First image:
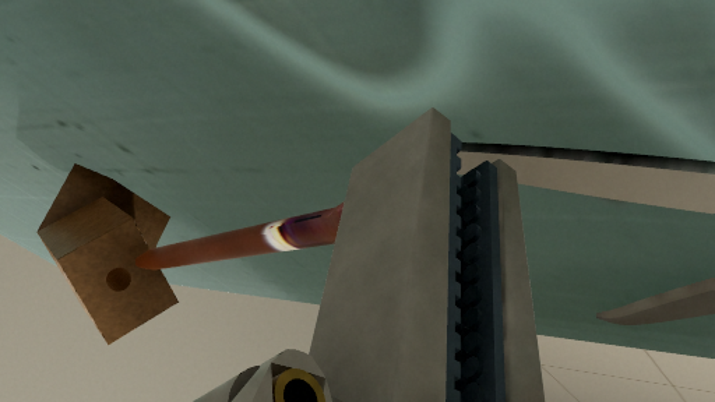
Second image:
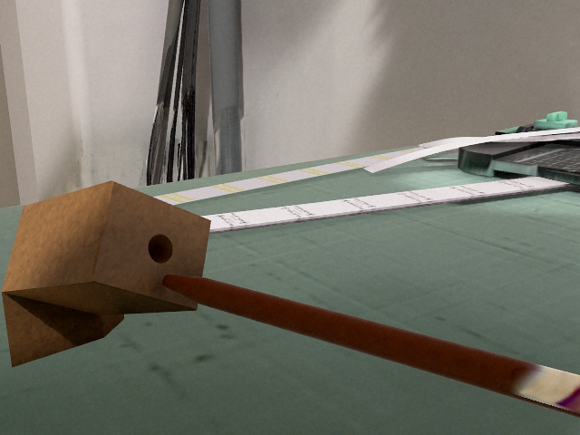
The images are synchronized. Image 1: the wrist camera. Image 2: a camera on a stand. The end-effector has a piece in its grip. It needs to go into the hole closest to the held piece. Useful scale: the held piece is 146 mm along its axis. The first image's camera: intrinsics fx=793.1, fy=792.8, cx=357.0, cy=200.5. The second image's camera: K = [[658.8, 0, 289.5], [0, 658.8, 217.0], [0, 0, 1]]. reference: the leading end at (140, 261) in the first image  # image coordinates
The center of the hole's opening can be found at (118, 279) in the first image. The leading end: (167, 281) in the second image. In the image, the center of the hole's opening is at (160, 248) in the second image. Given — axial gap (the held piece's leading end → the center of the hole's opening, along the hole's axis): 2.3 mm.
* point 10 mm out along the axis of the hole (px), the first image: (125, 287)
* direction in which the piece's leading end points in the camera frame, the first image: [-0.56, 0.13, 0.82]
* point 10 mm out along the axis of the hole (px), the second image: (185, 244)
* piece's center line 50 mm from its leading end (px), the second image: (333, 326)
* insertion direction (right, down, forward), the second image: [-0.74, 0.13, 0.66]
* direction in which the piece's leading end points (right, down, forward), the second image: [-0.81, -0.14, 0.57]
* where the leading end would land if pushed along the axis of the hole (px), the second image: (161, 281)
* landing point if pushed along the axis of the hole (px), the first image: (138, 260)
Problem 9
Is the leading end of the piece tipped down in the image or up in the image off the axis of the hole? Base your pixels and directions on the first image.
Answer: down
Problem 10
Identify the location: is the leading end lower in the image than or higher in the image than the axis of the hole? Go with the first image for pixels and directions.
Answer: higher
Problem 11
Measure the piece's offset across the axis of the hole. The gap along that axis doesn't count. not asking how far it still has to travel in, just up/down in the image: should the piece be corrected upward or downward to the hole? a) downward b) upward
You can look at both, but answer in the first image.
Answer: a
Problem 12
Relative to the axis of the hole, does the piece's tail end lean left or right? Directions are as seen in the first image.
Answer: right
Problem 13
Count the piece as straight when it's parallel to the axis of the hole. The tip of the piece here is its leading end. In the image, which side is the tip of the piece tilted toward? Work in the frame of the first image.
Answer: Left
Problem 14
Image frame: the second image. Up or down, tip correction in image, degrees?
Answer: Down 15°
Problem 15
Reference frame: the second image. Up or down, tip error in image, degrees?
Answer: Up 15°
